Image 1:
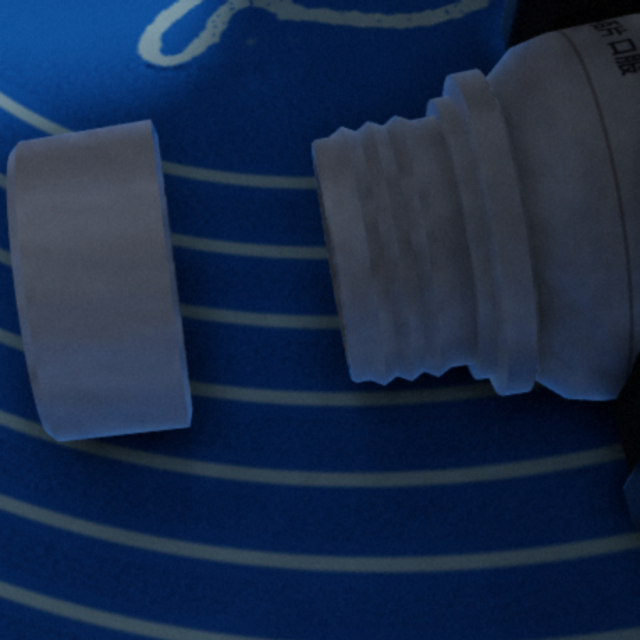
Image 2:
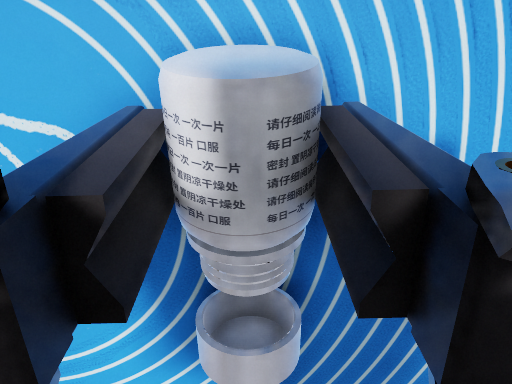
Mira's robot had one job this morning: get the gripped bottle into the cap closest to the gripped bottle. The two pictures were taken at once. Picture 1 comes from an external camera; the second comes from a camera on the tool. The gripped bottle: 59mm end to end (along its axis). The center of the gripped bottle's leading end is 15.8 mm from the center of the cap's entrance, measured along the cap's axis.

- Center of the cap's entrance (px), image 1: (174, 273)
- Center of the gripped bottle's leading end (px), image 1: (331, 262)
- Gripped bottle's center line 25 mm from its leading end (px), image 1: (594, 214)
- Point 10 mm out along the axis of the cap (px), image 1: (273, 260)
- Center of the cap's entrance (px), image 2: (248, 313)
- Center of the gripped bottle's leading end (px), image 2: (247, 266)
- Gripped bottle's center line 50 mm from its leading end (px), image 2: (241, 95)
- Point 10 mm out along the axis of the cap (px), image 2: (247, 286)
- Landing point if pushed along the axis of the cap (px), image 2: (248, 309)
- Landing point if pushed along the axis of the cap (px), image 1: (175, 283)
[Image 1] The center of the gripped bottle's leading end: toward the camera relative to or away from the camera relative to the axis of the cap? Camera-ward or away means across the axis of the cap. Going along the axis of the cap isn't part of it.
Away
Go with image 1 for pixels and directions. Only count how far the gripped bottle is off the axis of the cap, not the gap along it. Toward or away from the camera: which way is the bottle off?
Away from the camera
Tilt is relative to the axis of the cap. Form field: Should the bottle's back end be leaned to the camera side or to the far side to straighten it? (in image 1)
The back end should be leaned 4° to the far side.
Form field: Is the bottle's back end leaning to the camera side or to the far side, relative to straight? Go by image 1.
The back end leans 4° to the camera side.
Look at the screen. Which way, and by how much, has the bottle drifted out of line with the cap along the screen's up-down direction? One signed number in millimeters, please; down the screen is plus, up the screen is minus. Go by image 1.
+1.0 mm
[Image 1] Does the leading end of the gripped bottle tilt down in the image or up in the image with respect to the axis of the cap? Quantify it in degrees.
Down, 3 deg
